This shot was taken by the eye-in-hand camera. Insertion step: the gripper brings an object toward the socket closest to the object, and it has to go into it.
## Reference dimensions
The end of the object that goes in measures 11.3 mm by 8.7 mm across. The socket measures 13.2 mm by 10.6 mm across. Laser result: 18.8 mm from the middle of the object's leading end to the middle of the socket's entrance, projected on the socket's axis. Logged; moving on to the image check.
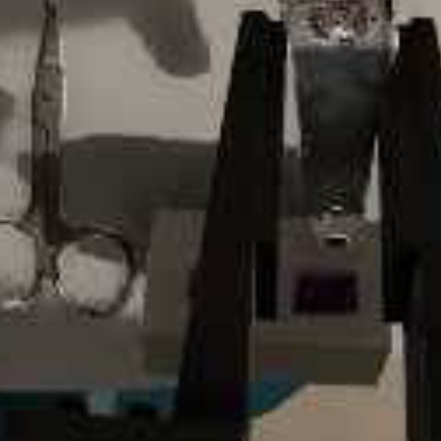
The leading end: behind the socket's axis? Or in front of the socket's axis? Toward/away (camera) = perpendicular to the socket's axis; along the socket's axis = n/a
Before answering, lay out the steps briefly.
Leading end at (336, 236), socket at (326, 292)
Gap along the axis ≈ 18.8 mm
Pushed straight in, it lands at (326, 280)
Its miss has a component of 11.6 px away from the viewer
Scale that way ≈ 4.15 px/mm
Offset = 11.6 / 4.15 = 2.8 mm
=> Behind
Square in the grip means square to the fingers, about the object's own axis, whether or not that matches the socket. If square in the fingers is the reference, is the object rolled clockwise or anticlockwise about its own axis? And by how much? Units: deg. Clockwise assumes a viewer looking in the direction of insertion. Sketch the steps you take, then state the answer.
Across its leading end, its midline runs from (321, 236) to (352, 237)
Square in the fingers, that would run from (321, 236) to (352, 236)
So it's rolled about 2° clockwise
=> Clockwise, 2°
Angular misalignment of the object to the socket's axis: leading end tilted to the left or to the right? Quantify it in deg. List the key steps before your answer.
Leading end at (336, 236)
50 mm back along its center line: (341, 74)
If it were straight, that would be at (372, 79)
The difference has a component of 31.4 px to the left
At about 6.3 px/mm, that's 31.4 / 6.3 = 5.0 mm
Its tail end leans asin(5.0 / 50) = 6° that way, so its leading end points to the right
=> Right, 6°
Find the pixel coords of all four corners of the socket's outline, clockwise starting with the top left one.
(295, 268), (357, 271), (357, 315), (294, 312)
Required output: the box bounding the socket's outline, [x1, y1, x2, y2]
[294, 268, 357, 315]
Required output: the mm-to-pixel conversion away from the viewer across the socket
4.2
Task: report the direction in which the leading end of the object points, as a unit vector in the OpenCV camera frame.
[0.00, 0.64, 0.77]
